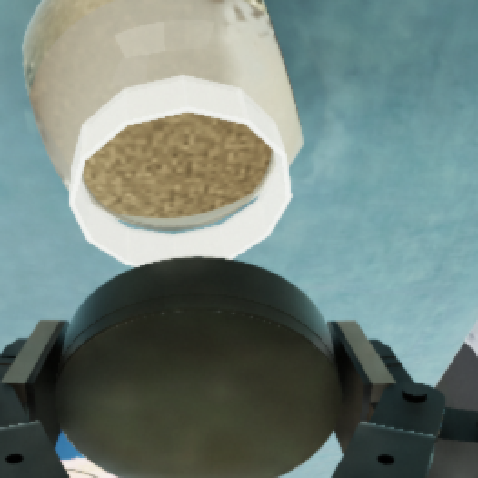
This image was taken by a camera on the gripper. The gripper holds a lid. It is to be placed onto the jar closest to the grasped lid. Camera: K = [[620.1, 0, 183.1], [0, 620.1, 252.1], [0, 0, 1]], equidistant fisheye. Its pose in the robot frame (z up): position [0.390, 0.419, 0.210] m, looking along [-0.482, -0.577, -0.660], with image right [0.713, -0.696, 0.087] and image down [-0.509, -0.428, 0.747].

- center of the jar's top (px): (182, 199)
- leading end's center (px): (198, 363)
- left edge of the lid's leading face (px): (67, 370)
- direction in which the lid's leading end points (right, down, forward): [0.02, -0.58, 0.81]
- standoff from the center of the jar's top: 38.7 mm
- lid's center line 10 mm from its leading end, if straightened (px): (202, 400)
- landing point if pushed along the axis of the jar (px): (183, 245)
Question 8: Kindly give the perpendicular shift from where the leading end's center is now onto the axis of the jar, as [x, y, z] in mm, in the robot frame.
[12.2, 13.2, 0.0]
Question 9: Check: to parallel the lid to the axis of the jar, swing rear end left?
no
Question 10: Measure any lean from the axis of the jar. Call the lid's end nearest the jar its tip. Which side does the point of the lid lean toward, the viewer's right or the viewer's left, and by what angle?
The viewer's right, 4.9°
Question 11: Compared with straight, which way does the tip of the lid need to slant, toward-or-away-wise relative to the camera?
Toward the camera
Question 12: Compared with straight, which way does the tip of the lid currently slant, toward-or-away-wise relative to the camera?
Away from the camera
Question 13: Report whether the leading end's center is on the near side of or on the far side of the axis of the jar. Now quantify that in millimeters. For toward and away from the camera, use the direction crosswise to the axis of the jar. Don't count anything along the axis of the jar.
17.9 mm to the far side
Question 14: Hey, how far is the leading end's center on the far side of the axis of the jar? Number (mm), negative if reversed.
17.9
